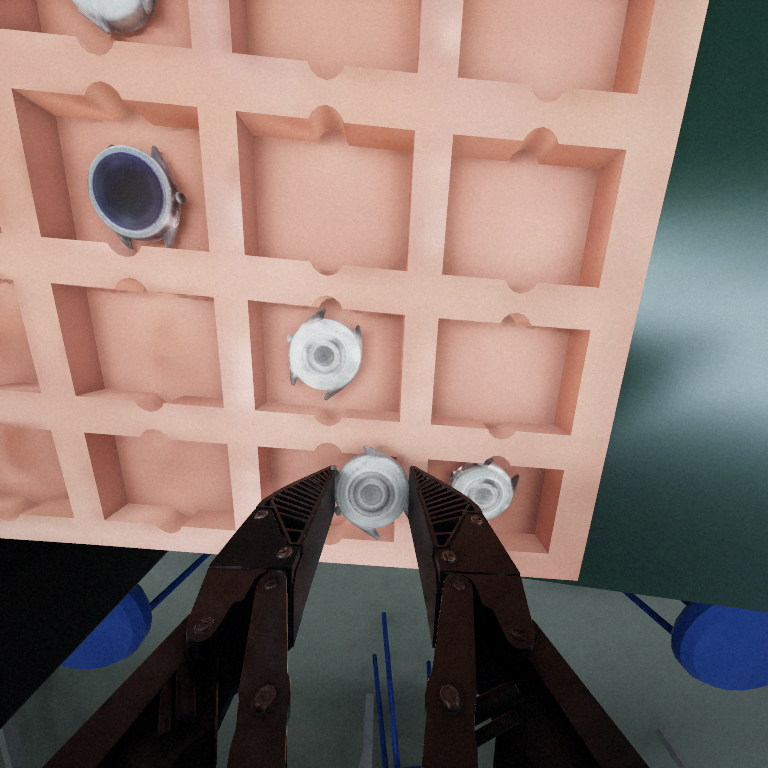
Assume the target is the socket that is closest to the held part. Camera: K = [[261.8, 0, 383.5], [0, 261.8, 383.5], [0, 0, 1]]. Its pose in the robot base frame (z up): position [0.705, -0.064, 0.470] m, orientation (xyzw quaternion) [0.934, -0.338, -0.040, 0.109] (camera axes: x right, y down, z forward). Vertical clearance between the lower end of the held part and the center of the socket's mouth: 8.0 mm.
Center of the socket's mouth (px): [329, 495]
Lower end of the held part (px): [372, 486]
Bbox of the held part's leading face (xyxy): [336, 450, 408, 521]
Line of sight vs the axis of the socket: 37.9°
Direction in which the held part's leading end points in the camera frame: [0.00, -0.05, 1.00]
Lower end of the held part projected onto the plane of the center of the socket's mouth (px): [372, 478]

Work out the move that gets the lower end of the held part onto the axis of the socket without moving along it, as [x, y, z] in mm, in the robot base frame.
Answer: [-28.9, 7.9, 0.0]

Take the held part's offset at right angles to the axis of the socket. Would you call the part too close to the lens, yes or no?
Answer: Yes

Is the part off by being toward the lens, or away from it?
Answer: Toward the lens, 17.7 mm.

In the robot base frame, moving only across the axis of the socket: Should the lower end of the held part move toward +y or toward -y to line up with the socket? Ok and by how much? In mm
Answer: +y, 7.9 mm

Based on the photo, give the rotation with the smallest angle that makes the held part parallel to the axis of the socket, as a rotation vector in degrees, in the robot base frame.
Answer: [8, -7, 0]

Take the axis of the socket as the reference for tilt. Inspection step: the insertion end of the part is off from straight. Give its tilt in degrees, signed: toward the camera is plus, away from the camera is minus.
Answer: -10.2°

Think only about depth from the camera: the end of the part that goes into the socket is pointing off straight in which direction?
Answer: Away from the camera
